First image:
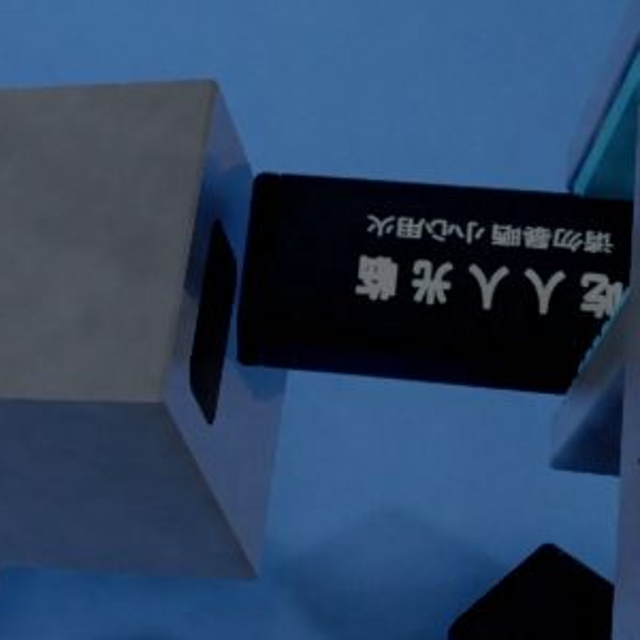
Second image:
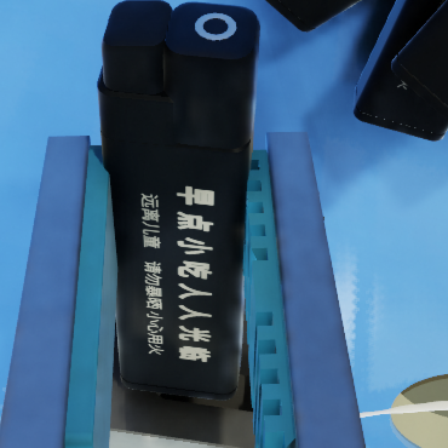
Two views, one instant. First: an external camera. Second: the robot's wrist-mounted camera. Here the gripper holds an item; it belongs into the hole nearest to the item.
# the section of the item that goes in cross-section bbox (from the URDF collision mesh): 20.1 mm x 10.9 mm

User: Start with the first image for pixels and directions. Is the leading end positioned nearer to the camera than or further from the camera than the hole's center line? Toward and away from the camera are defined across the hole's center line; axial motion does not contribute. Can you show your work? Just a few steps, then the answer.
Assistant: The first image: leading end at [244, 267], hole at [214, 322]
The second image: leading end at [181, 369], hole at [216, 372]
Let g be the gap along the axis, d the offset away from the first image's camera, and s the offset downward in the first image
s ≈ -5.9 mm
In the first image it looks 3.2 mm out along the axis: 0.96 g + 0.26 d = 3.2
In the second image it looks 0.3 mm out along the axis: 0.33 g + 0.86 d + 0.38 s = 0.3
Solving: g = 2.8 mm, d = 1.9 mm
Answer: Further
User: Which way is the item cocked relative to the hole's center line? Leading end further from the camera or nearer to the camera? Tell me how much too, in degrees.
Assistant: Nearer, 11°
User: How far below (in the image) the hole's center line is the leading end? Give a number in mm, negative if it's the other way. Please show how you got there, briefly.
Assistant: Leading end at [244, 267], hole at [214, 322]
Gap along the axis ≈ 2.8 mm
Pushed straight in, it lands at [219, 267]
Its miss has a component of 54.3 px toward the top of the picture
Scale that way ≈ 9.23 px/mm
Offset = 54.3 / 9.23 = 5.9 mm
Answer: -5.9
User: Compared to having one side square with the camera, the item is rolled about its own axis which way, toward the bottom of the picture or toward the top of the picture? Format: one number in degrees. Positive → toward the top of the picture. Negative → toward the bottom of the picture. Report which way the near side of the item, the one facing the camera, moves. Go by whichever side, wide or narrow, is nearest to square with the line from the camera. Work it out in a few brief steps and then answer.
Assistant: Across its leading end, its midline runs from [234, 349] to [254, 188]
Square to the camera, that would run from [235, 359] to [253, 174]
So it's rolled about 30° toward the top of the picture
Answer: 30
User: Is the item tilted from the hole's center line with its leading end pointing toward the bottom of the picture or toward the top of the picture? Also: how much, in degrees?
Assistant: Up, 5°
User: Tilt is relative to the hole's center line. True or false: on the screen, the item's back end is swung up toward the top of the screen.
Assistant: False
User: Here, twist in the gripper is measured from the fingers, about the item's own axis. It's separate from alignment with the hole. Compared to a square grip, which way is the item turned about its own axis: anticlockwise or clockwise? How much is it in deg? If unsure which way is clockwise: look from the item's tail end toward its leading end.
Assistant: Clockwise, 9°
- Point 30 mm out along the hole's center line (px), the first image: [503, 323]
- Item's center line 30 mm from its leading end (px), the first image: [535, 291]
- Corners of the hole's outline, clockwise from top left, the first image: [215, 209], [239, 266], [212, 434], [186, 382]
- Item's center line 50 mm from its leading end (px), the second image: [179, 175]
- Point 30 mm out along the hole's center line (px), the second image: [219, 304]
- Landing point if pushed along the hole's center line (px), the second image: [181, 375]
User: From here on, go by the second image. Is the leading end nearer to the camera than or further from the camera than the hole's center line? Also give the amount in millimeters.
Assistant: Nearer, 0.4 mm
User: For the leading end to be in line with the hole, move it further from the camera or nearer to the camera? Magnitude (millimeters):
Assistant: Further, 0.4 mm
